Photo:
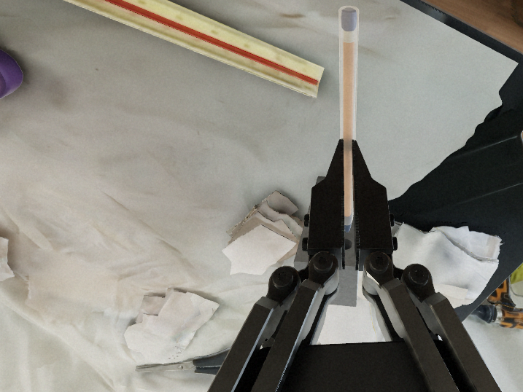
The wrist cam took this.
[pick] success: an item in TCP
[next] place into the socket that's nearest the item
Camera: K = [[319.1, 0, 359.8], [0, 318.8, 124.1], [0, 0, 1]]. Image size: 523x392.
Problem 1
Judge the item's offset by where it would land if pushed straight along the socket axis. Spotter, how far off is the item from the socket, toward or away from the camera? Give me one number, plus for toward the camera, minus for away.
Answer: +4 mm

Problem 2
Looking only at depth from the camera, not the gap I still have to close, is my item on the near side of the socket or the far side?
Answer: It's on the near side.

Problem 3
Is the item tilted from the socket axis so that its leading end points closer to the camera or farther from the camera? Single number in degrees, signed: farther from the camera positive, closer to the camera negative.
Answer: 5

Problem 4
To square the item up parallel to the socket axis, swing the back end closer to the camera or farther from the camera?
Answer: Farther

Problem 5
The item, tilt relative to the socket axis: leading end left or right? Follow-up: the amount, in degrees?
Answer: 0 deg

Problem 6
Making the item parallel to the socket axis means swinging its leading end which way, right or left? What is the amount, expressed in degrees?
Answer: 0 deg

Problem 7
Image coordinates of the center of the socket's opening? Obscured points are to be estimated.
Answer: [346, 244]

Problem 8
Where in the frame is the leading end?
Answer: [347, 231]

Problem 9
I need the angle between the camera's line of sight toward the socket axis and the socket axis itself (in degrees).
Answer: 38

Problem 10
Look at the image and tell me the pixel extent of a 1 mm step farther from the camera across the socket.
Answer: 1.2

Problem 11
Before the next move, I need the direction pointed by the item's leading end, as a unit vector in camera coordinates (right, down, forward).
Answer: [-0.03, 0.80, 0.60]

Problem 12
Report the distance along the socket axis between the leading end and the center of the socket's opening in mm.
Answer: 17 mm

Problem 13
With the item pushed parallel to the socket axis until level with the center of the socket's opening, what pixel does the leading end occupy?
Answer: [346, 248]
